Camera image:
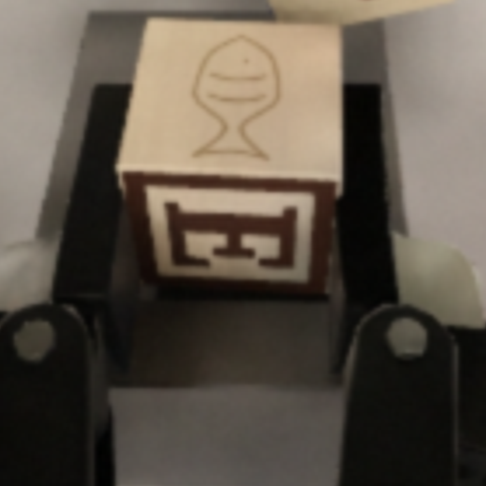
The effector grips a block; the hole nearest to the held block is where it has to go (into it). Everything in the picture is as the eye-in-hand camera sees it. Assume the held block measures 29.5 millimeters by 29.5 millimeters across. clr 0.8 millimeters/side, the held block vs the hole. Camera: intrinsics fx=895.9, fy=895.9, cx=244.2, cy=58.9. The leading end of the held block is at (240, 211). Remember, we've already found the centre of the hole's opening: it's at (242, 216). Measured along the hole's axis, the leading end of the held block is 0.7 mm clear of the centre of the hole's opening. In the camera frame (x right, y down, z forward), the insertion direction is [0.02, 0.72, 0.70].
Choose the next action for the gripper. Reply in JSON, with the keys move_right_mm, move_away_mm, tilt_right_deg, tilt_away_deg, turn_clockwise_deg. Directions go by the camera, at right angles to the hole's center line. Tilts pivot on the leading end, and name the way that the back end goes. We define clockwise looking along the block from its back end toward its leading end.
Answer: {"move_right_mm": 0.4, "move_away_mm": -0.5, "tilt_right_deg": -1, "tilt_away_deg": 1, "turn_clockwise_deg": -2}

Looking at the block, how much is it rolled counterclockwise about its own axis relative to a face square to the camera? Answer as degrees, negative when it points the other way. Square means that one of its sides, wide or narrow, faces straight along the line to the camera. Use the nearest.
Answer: -5

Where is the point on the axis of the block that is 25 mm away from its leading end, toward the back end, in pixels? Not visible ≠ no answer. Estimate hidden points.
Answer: (237, 111)

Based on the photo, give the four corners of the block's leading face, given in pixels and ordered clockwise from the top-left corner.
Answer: (162, 138), (330, 145), (330, 297), (137, 287)

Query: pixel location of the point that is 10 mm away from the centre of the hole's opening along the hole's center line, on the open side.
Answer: (241, 178)

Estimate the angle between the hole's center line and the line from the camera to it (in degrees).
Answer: 36 deg

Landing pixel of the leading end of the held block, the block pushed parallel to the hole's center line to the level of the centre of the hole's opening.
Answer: (240, 214)
